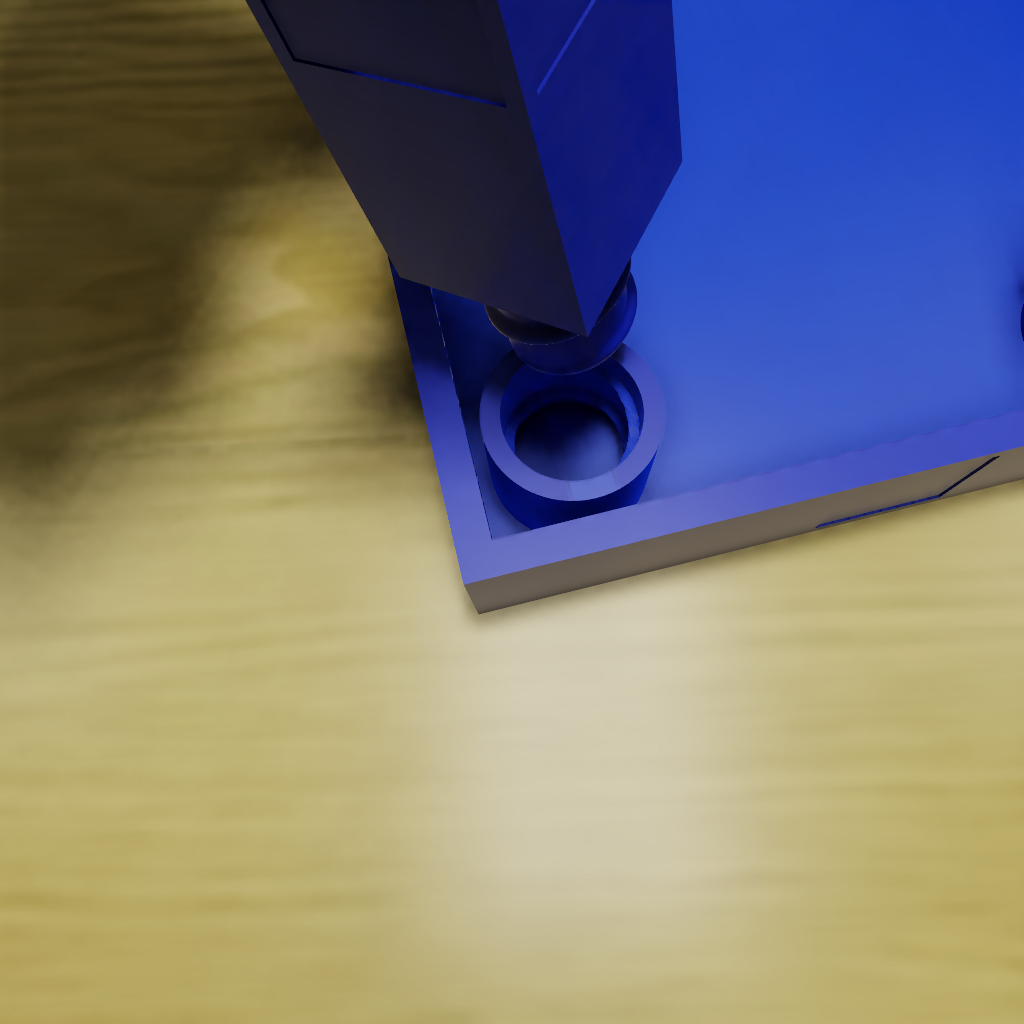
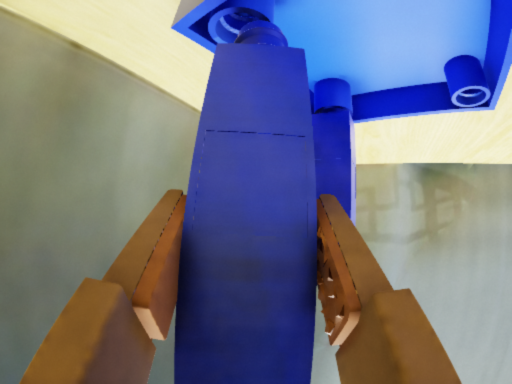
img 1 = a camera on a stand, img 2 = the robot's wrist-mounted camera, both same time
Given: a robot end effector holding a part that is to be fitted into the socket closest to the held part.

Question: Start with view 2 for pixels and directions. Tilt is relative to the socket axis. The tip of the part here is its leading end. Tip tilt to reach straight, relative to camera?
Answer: 12° toward the camera.
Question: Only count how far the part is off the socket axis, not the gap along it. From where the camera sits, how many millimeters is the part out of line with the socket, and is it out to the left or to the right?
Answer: 9.7 mm, to the right
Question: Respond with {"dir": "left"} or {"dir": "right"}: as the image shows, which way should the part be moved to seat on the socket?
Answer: {"dir": "left"}
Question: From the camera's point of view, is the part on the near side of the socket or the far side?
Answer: The near side.
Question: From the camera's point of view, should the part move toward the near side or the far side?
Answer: Toward the far side.
